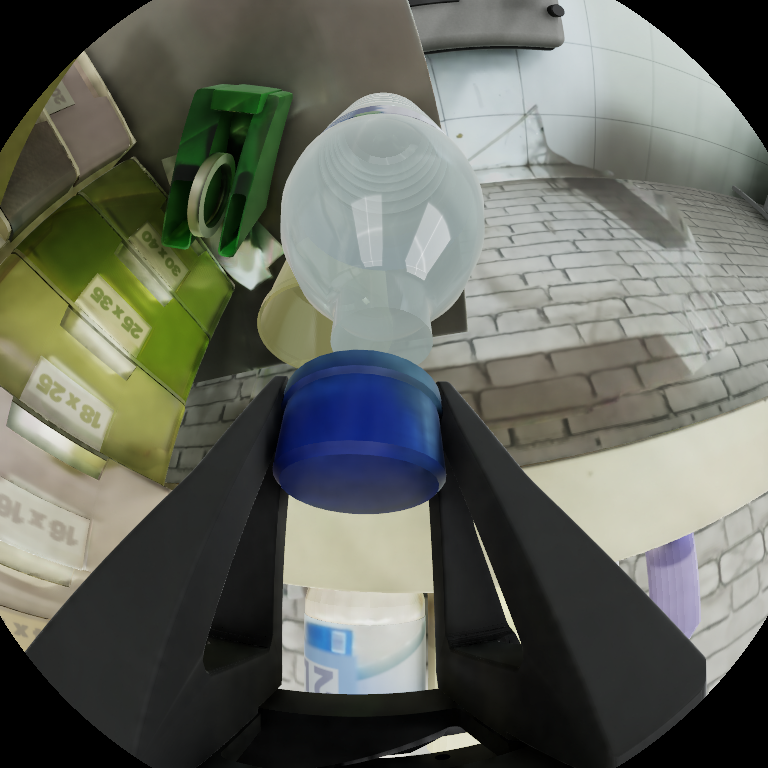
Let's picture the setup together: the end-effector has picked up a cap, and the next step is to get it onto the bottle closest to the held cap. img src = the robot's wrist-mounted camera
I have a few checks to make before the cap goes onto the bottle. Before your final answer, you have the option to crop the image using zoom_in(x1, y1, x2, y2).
zoom_in(220, 250, 490, 520)
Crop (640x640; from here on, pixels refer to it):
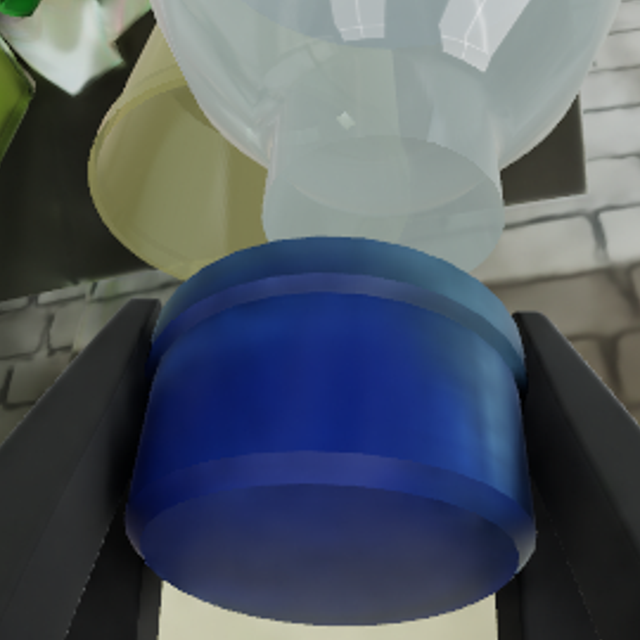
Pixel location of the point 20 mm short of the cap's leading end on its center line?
[328, 571]
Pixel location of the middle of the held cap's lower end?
[336, 373]
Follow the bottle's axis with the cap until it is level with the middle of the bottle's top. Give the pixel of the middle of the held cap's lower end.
[343, 233]
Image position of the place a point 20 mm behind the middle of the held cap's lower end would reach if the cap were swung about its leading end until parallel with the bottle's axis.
[329, 581]
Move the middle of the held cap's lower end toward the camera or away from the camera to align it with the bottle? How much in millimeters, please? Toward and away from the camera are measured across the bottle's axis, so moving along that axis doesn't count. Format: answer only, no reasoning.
Toward, 1.5 mm
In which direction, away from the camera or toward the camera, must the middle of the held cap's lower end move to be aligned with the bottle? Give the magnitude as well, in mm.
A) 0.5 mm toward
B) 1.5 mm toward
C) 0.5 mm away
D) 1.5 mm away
B
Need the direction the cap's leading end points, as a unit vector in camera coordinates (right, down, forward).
[-0.01, -0.75, 0.66]
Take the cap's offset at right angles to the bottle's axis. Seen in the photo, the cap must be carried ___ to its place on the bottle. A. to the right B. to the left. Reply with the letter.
A
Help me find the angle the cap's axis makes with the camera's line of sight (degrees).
53 degrees
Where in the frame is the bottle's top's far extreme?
[379, 295]
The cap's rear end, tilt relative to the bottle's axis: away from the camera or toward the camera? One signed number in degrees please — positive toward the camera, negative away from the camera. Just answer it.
+8
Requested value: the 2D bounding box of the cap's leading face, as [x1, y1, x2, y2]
[153, 236, 523, 465]
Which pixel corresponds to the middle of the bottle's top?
[383, 225]
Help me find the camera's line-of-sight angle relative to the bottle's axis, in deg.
49 degrees
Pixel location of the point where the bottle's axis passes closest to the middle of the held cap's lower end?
[382, 367]
